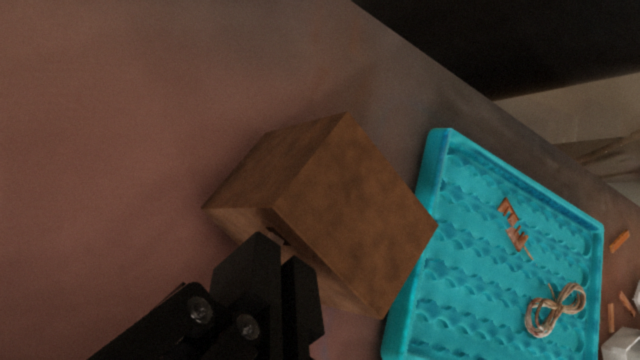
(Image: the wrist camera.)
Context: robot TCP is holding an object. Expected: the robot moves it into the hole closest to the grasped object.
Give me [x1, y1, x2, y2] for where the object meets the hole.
[240, 200, 340, 300]
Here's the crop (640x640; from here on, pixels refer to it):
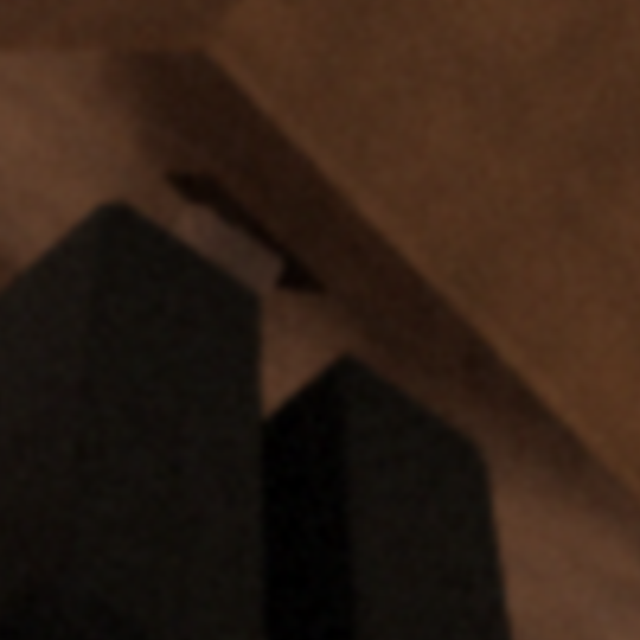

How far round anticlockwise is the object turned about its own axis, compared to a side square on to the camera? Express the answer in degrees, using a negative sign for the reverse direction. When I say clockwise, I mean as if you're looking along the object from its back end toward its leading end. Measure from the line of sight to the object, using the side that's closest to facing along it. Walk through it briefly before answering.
Across its leading end, its midline runs from (193, 202) to (280, 261)
Square to the camera, that would run from (189, 205) to (285, 258)
So it's rolled about 17° clockwise
=> -17

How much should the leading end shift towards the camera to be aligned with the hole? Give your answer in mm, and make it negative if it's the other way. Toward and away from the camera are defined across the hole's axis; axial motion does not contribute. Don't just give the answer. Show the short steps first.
Leading end at (237, 232), hole at (243, 233)
Gap along the axis ≈ 1.1 mm
Pushed straight in, it lands at (253, 210)
Its miss has a component of 24.2 px nearer to the camera
Scale that way ≈ 7.89 px/mm
Offset = 24.2 / 7.89 = 3.1 mm
=> -3.1

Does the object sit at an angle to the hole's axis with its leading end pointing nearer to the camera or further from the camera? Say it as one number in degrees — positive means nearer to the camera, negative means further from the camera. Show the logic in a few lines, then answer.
If it were straight, the object would be seen about 73° from end-on
It's seen about 74° from end-on
Its back end leans 74 - 73 = 1° further from the camera, so its leading end points nearer to the camera
=> +1
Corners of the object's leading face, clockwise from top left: (186, 204), (201, 200), (288, 259), (273, 263)
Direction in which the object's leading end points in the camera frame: [0.44, -0.80, 0.41]
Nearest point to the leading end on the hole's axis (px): (227, 254)
